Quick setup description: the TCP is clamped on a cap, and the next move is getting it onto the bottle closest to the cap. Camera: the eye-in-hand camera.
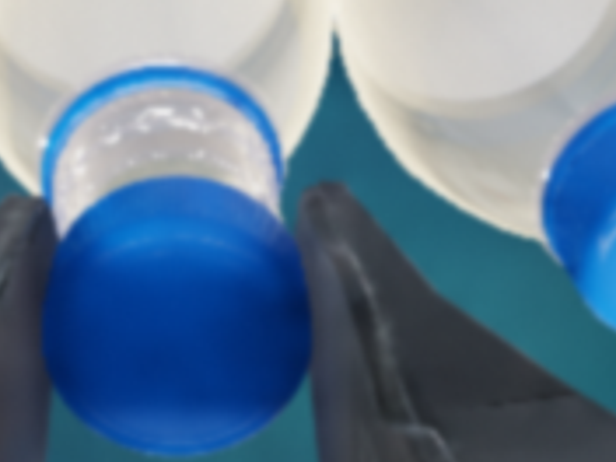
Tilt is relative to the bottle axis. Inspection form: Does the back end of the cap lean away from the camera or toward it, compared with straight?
The back end leans 11° toward the camera.

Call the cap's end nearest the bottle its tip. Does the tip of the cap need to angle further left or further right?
Further left

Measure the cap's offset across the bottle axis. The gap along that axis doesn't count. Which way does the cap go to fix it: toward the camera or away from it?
Toward the camera, 5.3 mm.

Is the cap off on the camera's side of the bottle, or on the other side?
the other side

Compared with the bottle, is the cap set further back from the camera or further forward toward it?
Further back
